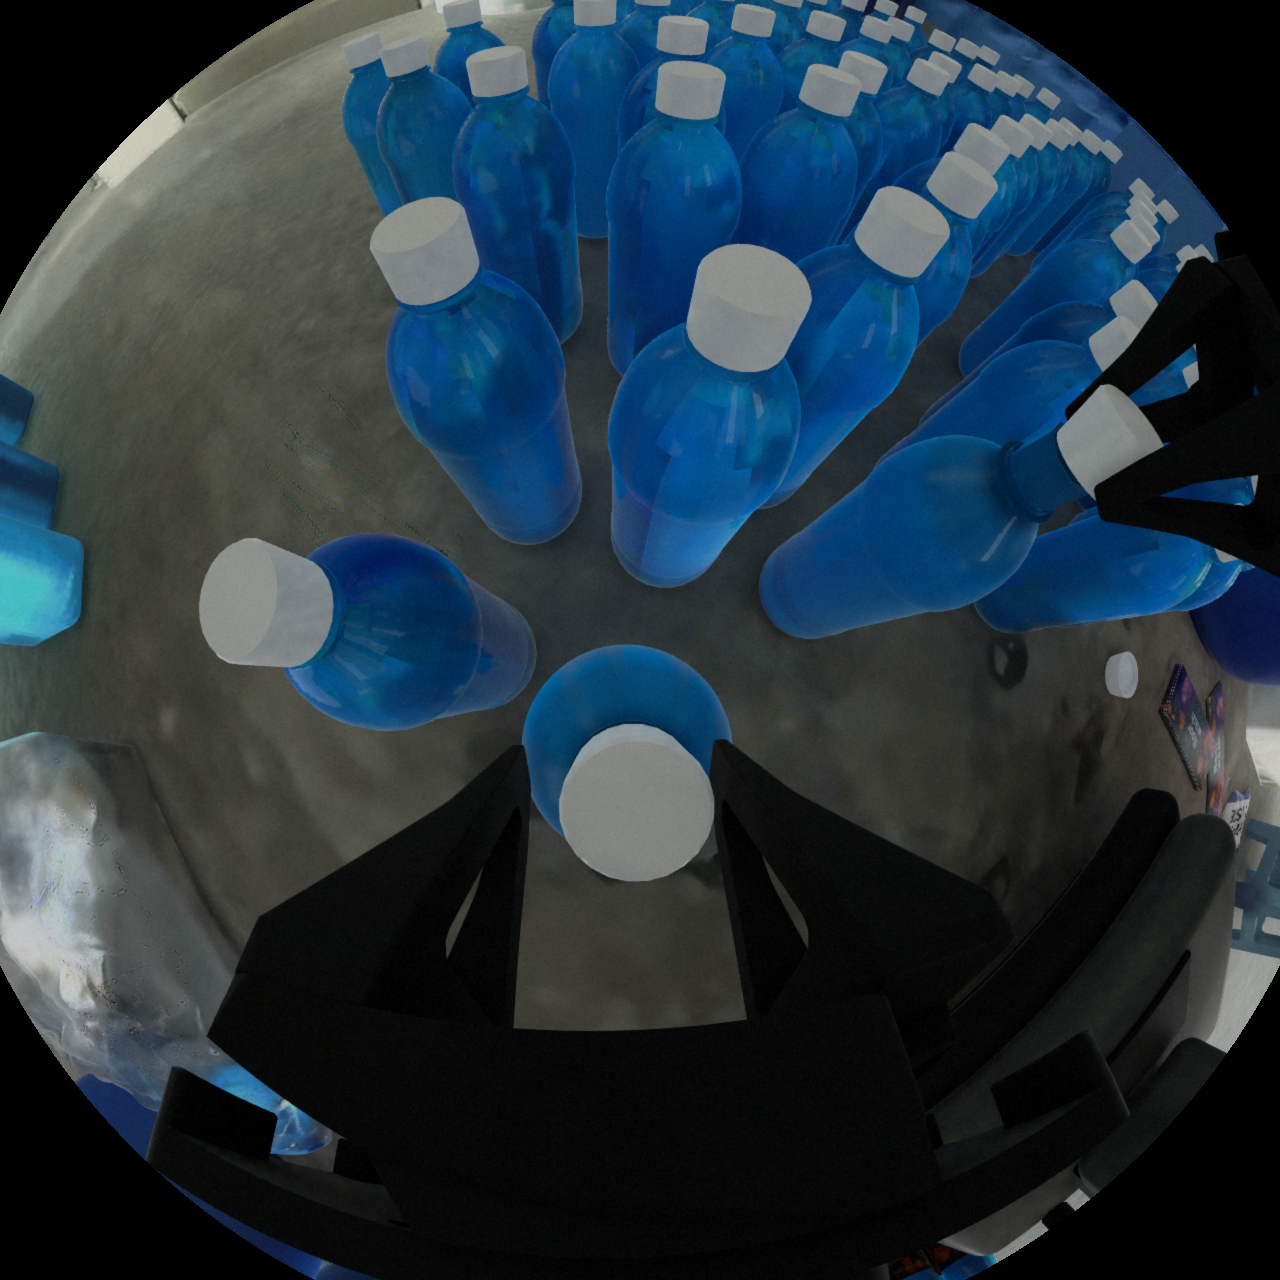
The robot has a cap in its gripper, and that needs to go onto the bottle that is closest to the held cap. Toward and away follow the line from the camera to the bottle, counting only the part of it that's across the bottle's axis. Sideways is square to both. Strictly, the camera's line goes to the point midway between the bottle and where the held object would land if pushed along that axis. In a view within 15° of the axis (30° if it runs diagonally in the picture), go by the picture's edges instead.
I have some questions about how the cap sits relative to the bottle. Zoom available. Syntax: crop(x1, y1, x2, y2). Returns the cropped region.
crop(990, 390, 1160, 560)
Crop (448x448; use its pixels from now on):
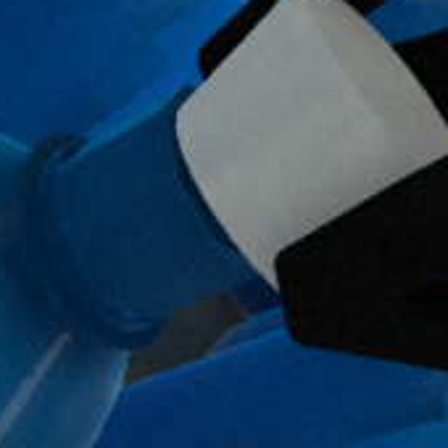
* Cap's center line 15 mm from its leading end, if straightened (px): (353, 163)
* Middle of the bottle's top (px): (224, 177)
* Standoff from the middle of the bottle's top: 7.0 mm
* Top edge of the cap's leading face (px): (186, 102)

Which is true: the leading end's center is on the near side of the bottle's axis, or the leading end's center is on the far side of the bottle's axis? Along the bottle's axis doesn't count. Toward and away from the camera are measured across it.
Near side

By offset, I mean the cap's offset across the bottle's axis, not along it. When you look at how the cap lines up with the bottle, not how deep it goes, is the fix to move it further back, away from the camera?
Yes
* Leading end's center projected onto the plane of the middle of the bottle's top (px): (224, 224)
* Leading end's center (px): (264, 206)
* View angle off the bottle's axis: 59°
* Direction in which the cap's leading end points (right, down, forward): [-0.07, 0.34, 0.94]

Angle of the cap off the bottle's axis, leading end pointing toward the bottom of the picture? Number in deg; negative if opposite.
+14

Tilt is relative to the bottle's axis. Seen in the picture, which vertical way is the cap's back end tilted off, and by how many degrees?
Up, 14°

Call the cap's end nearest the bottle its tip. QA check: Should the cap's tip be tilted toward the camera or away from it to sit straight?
The tip should be tilted 8° away from the camera.

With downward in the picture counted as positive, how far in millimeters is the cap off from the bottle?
+5.2 mm

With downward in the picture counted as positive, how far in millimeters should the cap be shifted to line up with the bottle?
-5.2 mm
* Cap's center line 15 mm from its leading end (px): (342, 133)
